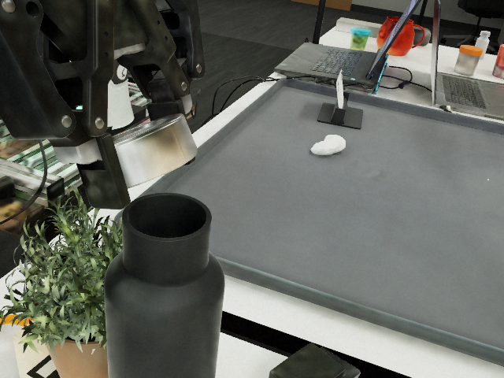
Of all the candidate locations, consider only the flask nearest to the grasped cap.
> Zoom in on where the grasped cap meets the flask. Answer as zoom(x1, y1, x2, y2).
zoom(40, 70, 240, 270)
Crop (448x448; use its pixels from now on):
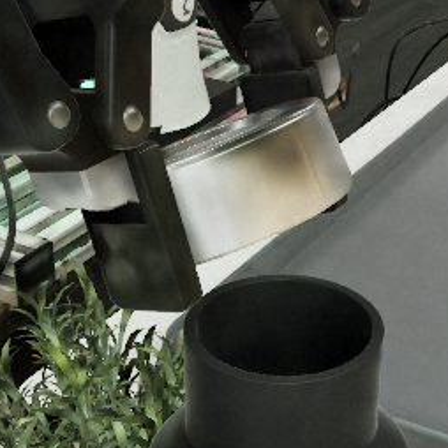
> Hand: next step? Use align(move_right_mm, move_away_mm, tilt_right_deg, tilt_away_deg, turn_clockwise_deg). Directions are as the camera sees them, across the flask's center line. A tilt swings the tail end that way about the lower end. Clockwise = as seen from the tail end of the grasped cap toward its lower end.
align(10.2, -8.2, 24, -17, 0)
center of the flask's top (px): (285, 324)
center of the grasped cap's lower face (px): (244, 225)
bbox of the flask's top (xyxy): [183, 273, 383, 382]
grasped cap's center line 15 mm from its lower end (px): (220, 168)
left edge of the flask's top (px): (182, 323)
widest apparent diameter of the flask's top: 200 px
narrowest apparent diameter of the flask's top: 108 px
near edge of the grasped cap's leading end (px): (226, 256)
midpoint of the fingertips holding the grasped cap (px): (244, 267)
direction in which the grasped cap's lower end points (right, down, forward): [0.34, 0.90, 0.27]
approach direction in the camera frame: [-0.11, 0.86, 0.49]
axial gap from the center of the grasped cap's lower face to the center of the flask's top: 22.9 mm
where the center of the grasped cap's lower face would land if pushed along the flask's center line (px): (244, 305)
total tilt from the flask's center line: 29.1°
